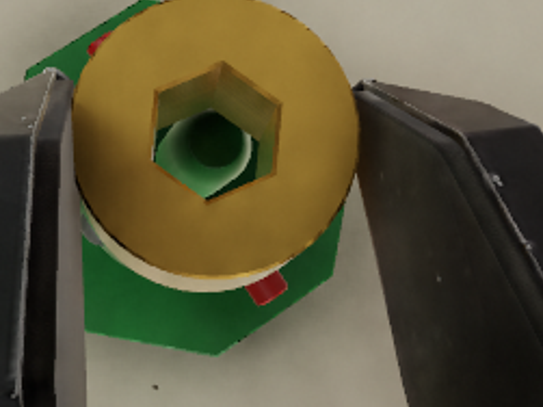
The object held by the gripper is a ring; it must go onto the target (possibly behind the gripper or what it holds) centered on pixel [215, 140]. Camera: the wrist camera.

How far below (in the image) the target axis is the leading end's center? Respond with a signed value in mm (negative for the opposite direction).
3.1
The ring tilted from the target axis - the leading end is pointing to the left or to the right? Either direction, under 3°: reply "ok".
right
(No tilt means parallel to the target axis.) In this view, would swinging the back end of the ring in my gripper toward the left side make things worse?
Yes
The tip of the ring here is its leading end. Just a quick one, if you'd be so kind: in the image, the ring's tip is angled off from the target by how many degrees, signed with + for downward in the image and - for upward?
+2°
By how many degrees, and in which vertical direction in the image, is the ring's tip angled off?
2° down
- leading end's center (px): (204, 166)
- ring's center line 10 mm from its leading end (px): (210, 147)
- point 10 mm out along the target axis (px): (231, 123)
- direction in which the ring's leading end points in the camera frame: [0.03, 0.35, 0.94]
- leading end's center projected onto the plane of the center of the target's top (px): (201, 169)
